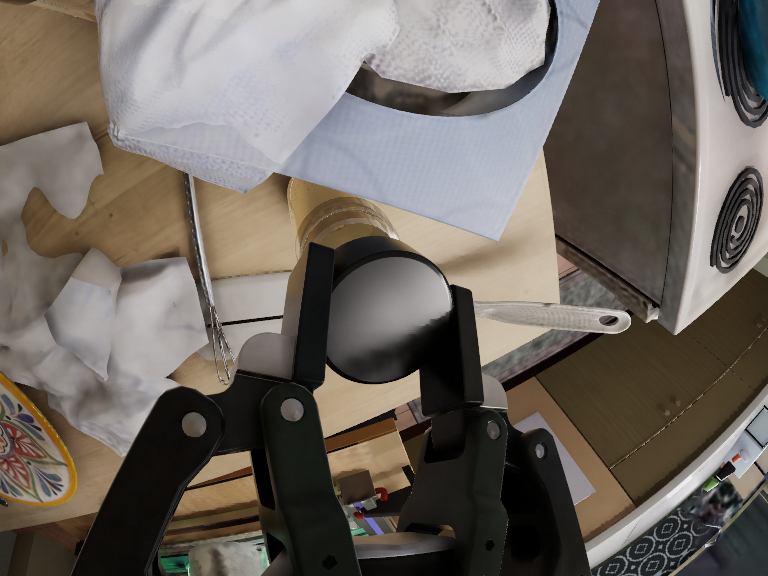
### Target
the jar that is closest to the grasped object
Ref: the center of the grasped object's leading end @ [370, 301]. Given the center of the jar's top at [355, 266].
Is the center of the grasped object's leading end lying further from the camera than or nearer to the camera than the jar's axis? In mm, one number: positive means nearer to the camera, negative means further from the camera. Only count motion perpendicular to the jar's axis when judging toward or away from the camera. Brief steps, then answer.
Leading end at [370, 301], jar at [355, 266]
Gap along the axis ≈ 21.4 mm
Pushed straight on, it lands at [356, 270]
Its miss has a component of 4.2 px further from the camera
Scale that way ≈ 2.47 px/mm
Offset = 4.2 / 2.47 = 1.7 mm
=> -1.7
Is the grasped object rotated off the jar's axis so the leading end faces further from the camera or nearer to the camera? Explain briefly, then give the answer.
Leading end at [370, 301]
10 mm back along its center line: [381, 314]
If it were straight, that would be at [378, 319]
The difference has a component of 2.8 px nearer to the camera
At about 2.79 px/mm, that's 2.8 / 2.79 = 1.0 mm
Its back end leans asin(1.0 / 10) = 6° that way, so its leading end points further from the camera
=> Further
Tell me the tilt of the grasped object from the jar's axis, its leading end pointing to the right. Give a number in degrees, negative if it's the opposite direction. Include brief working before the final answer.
Leading end at [370, 301]
10 mm back along its center line: [381, 314]
If it were straight, that would be at [378, 319]
The difference has a component of 4.1 px to the right
At about 3.5 px/mm, that's 4.1 / 3.5 = 1.2 mm
Its back end leans asin(1.2 / 10) = 7° that way, so its leading end points to the left
=> -7
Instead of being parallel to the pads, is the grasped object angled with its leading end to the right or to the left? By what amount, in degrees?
2° left
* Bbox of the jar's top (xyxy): [304, 217, 404, 309]
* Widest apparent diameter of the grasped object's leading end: 133 px
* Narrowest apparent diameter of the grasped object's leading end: 117 px
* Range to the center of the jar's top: 13.5 cm
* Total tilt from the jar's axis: 9°
